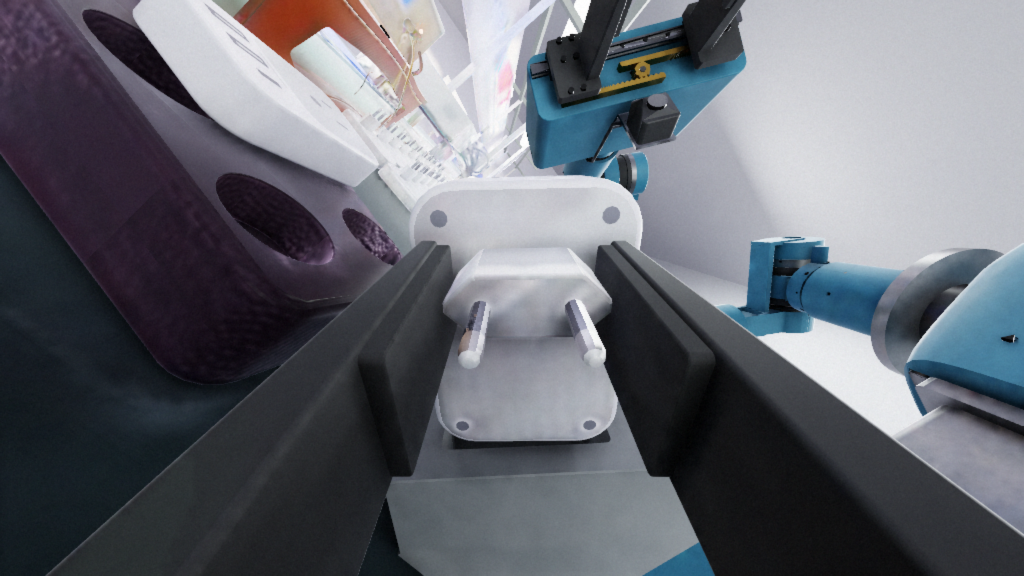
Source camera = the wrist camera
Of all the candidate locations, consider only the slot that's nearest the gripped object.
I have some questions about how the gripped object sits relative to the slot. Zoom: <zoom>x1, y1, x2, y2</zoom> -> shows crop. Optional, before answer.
<zoom>230, 96, 710, 576</zoom>
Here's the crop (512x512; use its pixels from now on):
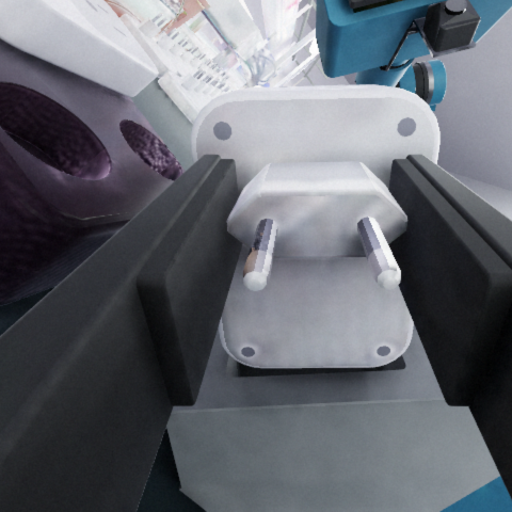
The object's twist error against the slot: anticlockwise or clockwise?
The twist error is clockwise.
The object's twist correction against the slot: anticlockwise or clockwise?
The twist correction is anticlockwise.
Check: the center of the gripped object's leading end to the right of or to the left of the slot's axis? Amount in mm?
0.1 mm right
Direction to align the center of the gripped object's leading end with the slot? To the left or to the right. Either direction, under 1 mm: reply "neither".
neither
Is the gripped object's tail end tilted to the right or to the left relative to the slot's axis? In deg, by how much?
1 degree left
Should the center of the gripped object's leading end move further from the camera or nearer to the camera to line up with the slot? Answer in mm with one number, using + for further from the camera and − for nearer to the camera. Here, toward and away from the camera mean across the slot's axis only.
1.9
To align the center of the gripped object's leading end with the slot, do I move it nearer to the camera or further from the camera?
further
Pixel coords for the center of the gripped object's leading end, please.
(314, 345)
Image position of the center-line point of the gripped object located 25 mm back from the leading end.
(314, 286)
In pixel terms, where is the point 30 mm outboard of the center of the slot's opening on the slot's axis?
(316, 276)
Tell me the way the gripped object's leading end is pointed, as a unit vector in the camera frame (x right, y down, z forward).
[0.02, 0.92, 0.38]
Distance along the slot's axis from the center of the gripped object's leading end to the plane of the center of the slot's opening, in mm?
2.6 mm
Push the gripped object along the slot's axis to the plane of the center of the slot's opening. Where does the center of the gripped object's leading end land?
(314, 350)
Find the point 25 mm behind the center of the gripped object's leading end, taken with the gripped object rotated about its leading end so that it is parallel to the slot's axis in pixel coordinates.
(316, 286)
